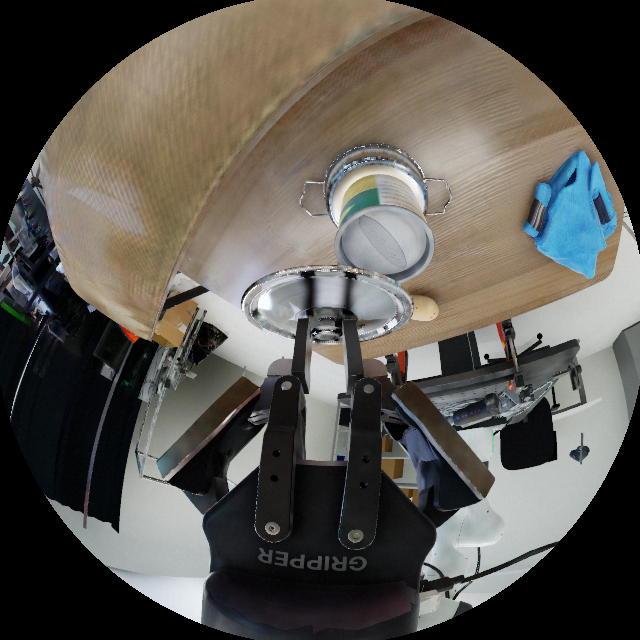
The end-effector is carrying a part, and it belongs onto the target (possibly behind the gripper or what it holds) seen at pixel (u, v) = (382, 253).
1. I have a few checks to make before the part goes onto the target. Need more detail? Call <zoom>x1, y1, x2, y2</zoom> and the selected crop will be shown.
<zoom>210, 160, 490, 440</zoom>
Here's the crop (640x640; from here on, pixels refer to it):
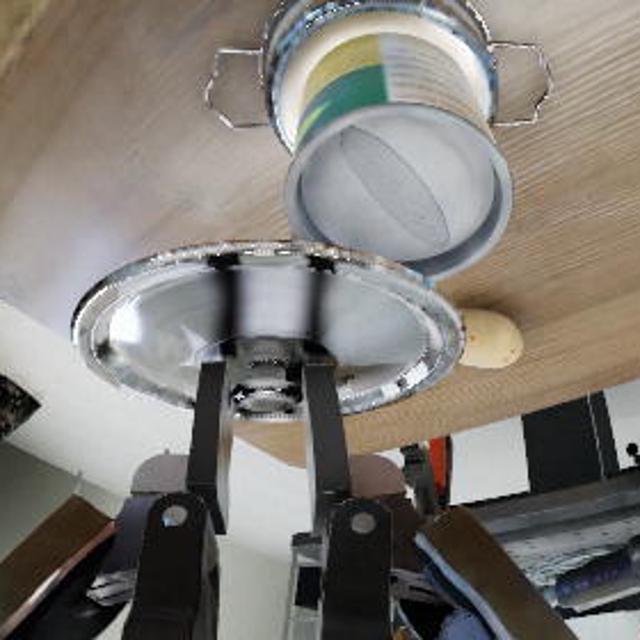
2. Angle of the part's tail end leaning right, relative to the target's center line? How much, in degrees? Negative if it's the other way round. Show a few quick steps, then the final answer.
Leading end at (268, 350)
10 mm back along its center line: (267, 387)
If it were straight, that would be at (263, 384)
The difference has a component of 3.6 px right
At about 4.05 px/mm, that's 3.6 / 4.05 = 0.9 mm
Its tail end leans asin(0.9 / 10) = 5° that way, so its leading end points left
Answer: +5
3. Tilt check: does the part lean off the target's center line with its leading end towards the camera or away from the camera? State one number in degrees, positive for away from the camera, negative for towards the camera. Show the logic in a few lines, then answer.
If it were straight, the part would be seen about 55° from end-on
It's seen about 65° from end-on
Its tail end leans 65 - 55 = 10° away from the camera, so its leading end points towards the camera
Answer: -10
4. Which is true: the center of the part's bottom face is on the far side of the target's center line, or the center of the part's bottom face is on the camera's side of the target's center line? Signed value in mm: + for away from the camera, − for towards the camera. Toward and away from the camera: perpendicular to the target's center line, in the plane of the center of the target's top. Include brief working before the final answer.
Leading end at (268, 350), target at (394, 213)
Gap along the axis ≈ 40.9 mm
Pushed straight on, it lands at (285, 241)
Its miss has a component of 34.1 px away from the camera
Scale that way ≈ 2.56 px/mm
Offset = 34.1 / 2.56 = 13.3 mm
Answer: +13.3
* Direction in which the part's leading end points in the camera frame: [0.03, -0.92, 0.39]
